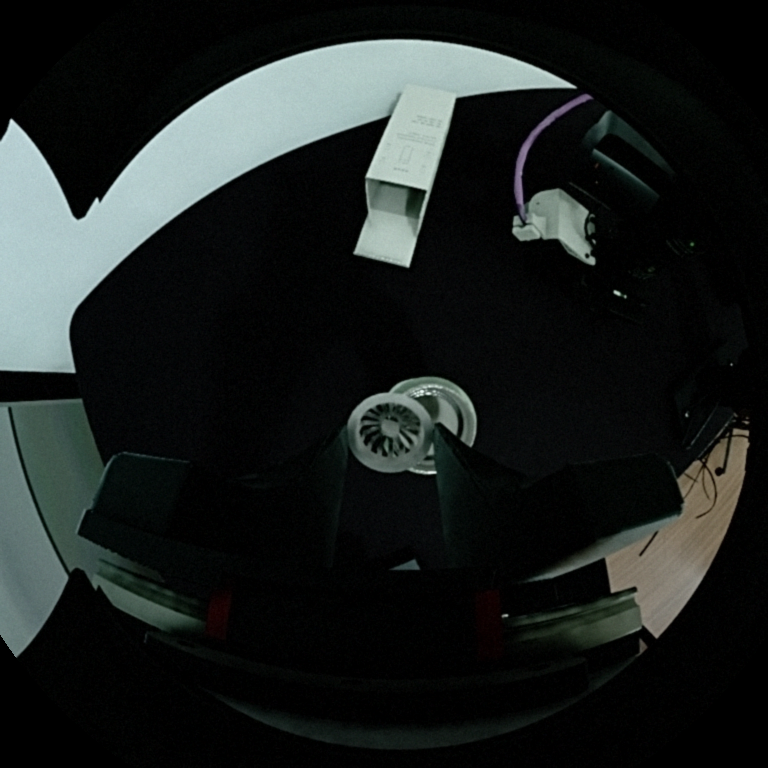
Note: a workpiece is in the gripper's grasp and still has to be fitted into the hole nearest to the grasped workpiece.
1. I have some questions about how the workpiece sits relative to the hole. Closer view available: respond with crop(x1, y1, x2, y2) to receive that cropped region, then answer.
crop(230, 230, 500, 500)
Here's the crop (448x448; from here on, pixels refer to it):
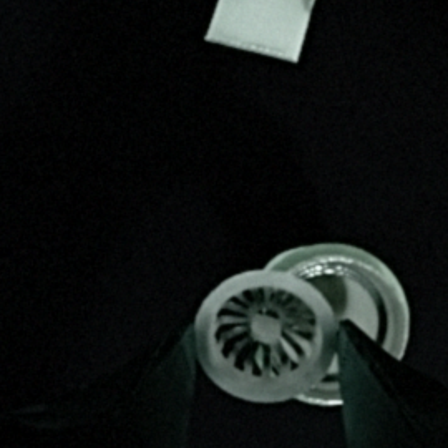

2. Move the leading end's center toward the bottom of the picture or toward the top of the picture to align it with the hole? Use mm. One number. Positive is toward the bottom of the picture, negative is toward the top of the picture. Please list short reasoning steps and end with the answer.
Leading end at (267, 318), hole at (335, 332)
Gap along the axis ≈ 7.1 mm
Pushed straight in, it lands at (267, 316)
Its miss has a component of 16.4 px toward the top of the picture
Scale that way ≈ 2.95 px/mm
Offset = 16.4 / 2.95 = 5.6 mm
Answer: 5.6

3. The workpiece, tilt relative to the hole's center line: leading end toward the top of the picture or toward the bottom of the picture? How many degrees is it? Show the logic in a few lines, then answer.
Leading end at (267, 318)
10 mm back along its center line: (266, 331)
If it were straight, that would be at (267, 322)
The difference has a component of 8.8 px toward the bottom of the picture
At about 3.27 px/mm, that's 8.8 / 3.27 = 2.7 mm
Its rear end leans asin(2.7 / 10) = 16° that way, so its leading end points toward the top of the picture
Answer: Up, 16 deg

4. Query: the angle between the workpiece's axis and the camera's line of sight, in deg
23 deg

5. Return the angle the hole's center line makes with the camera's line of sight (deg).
11 deg

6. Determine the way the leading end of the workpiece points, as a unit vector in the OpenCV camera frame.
[0.05, -0.27, 0.96]

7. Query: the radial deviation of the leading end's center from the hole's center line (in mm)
23.8 mm

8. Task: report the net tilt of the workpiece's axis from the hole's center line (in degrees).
16 deg
